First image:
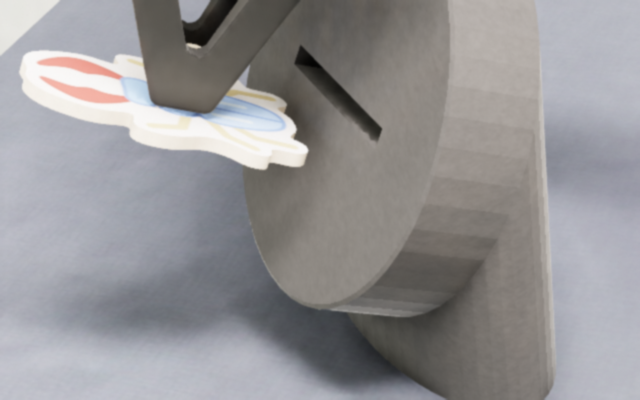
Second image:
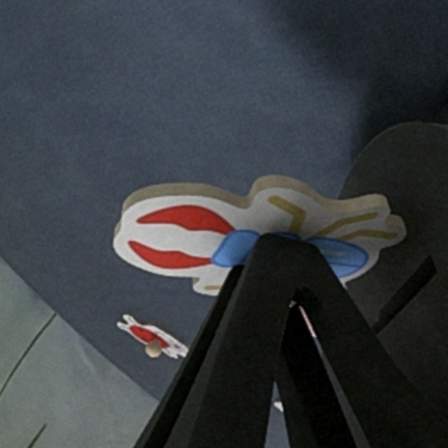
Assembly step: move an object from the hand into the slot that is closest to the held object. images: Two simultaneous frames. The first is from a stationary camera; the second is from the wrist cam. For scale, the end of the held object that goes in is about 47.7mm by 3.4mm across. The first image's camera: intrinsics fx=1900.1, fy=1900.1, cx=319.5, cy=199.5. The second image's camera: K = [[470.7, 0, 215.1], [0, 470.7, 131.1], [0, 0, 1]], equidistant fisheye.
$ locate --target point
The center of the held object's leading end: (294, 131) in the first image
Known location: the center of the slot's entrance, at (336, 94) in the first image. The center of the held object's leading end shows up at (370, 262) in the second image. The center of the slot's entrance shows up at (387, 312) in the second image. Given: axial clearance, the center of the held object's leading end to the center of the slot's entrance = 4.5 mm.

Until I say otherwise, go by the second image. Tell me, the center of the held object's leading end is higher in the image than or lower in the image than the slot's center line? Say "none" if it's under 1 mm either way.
higher

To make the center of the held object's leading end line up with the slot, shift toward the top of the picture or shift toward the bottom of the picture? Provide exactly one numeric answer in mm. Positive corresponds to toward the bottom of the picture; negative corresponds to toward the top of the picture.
13.8

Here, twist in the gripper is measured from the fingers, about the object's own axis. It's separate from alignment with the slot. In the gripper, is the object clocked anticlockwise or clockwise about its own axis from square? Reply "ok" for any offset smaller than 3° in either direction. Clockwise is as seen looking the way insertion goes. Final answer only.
ok

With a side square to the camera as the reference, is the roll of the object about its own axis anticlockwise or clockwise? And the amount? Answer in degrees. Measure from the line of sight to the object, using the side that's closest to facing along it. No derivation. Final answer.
35° anticlockwise

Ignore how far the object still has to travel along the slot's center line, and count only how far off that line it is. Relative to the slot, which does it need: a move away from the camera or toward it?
toward

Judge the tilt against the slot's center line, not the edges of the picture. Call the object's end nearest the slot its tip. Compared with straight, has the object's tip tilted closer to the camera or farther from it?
Farther from the camera.

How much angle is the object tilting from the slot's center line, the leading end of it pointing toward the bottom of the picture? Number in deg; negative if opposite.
6

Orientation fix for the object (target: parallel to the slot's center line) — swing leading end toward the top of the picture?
yes

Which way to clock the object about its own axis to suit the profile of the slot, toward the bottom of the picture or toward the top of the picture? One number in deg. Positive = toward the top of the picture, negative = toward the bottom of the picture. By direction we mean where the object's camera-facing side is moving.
1
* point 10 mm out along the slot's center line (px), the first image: (298, 88)
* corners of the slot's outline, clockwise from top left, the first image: (300, 44), (382, 128), (375, 149), (294, 64)
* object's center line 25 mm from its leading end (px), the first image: (194, 110)
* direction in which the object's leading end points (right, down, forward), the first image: [0.93, 0.19, 0.30]
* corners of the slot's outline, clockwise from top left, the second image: (430, 253), (437, 272), (353, 356), (350, 341)
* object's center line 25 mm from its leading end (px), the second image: (288, 251)
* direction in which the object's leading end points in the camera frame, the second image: [0.94, 0.23, 0.26]
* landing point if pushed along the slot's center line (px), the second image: (384, 262)
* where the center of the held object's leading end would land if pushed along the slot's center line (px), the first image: (311, 134)

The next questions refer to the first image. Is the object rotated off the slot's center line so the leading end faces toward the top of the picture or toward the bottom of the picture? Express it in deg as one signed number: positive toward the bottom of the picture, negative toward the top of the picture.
3

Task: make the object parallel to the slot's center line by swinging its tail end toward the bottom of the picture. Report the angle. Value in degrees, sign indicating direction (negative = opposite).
3

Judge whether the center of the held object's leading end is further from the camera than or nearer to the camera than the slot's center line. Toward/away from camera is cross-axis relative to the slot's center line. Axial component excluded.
further

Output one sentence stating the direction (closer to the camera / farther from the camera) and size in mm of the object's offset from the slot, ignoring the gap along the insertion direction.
The object is 9.5 mm farther from the camera.
